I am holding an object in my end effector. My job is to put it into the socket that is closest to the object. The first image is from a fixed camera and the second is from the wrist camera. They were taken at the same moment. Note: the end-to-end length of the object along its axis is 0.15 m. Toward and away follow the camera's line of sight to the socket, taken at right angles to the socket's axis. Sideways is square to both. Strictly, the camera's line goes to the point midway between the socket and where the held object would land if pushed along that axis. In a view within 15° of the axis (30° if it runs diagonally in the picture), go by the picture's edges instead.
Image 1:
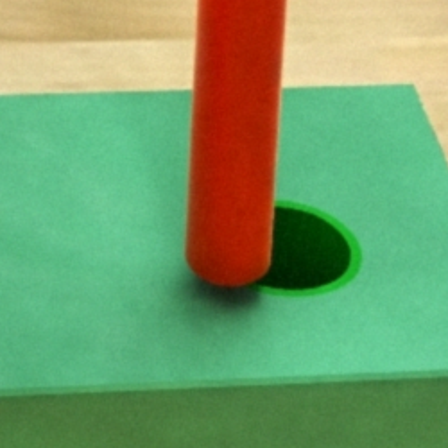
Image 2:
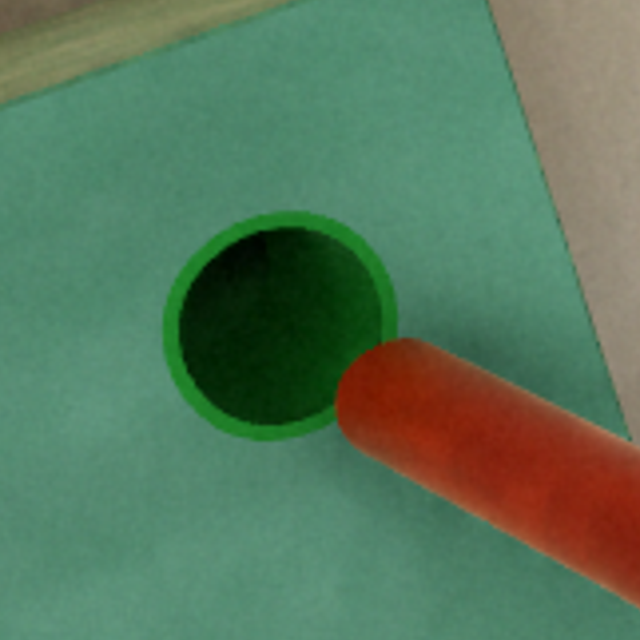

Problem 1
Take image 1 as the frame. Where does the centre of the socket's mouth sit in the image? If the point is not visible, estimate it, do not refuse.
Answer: [282, 247]
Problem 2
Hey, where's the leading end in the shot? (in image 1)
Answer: [227, 255]
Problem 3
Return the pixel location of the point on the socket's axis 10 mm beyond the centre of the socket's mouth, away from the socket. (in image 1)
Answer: [292, 170]
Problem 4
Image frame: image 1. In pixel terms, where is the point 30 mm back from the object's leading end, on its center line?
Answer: [239, 31]
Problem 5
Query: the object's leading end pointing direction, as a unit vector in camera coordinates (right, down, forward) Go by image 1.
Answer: [-0.06, 0.74, 0.67]
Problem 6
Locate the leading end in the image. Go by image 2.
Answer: [396, 398]
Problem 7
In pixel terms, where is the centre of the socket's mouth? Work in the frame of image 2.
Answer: [281, 326]
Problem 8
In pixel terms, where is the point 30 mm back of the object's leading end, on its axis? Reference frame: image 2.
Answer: [560, 484]
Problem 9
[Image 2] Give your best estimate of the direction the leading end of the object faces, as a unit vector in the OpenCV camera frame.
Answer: [-0.48, -0.21, 0.85]
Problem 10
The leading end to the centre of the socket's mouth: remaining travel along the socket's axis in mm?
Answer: 3.4 mm
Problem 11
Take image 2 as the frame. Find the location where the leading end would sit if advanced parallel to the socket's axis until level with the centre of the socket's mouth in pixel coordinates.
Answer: [385, 390]
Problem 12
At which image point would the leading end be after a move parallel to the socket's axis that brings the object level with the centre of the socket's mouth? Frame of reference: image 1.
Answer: [224, 281]
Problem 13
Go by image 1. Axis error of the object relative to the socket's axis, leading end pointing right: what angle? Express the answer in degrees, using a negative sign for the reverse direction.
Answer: 2.8
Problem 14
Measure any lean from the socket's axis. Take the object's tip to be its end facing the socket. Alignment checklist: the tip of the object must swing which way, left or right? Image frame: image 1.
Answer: left
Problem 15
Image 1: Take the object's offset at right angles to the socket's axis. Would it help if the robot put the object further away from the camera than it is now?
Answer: Yes
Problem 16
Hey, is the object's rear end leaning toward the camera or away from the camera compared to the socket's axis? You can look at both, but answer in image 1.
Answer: toward
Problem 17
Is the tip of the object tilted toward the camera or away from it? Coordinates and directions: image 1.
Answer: away
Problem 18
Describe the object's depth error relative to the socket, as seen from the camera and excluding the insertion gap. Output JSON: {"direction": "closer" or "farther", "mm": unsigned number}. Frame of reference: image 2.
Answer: {"direction": "farther", "mm": 9.6}
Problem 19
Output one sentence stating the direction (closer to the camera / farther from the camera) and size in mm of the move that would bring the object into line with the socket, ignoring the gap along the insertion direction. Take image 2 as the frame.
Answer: Move it 9.6 mm closer to the camera.
